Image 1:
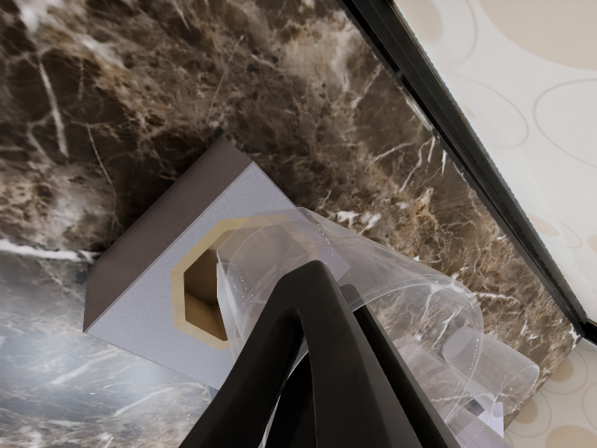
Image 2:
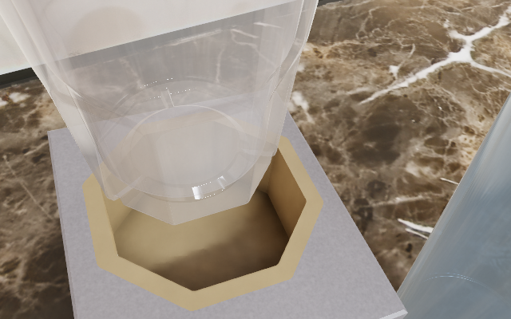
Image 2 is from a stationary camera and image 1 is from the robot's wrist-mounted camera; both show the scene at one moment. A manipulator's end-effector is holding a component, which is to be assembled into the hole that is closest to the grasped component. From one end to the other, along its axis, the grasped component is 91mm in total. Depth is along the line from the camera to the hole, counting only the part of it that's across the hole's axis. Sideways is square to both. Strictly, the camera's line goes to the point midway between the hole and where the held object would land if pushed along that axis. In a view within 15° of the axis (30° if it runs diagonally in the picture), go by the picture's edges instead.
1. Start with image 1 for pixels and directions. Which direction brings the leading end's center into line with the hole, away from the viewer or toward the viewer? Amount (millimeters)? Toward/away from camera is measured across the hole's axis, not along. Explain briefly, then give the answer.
Image 1: leading end at [275, 264], hole at [250, 285]
Image 2: leading end at [186, 149], hole at [204, 193]
Let g be the gap along the axis, d the offset away from image 1's camera, and s the offset to the right in image 1
s ≈ 17.1 mm
In image 1 it looks -2.1 mm out along the axis: 0.63 g + 0.77 d - 0.05 s = -2.1
In image 2 it looks -7.1 mm across the axis (right is positive): 1.0 d - 0.09 s = -7.1
Solving: g = 4.8 mm, d = -5.6 mm
Answer: Away, 5.6 mm
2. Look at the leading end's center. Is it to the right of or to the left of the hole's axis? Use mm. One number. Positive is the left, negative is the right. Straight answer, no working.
-17.1
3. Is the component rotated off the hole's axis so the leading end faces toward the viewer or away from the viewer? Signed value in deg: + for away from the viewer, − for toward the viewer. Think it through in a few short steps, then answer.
If it were straight, the component would be seen about 39° from end-on
It's seen about 36° from end-on
Its tail end leans 39 - 36 = 3° toward the viewer, so its leading end points away from the viewer
Answer: 3
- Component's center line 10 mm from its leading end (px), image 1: [283, 273]
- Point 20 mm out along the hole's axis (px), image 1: [264, 307]
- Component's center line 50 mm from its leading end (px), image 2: [172, 35]
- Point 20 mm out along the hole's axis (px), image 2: [205, 157]
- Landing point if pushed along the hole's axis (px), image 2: [186, 158]
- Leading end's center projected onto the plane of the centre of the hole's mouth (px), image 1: [272, 259]
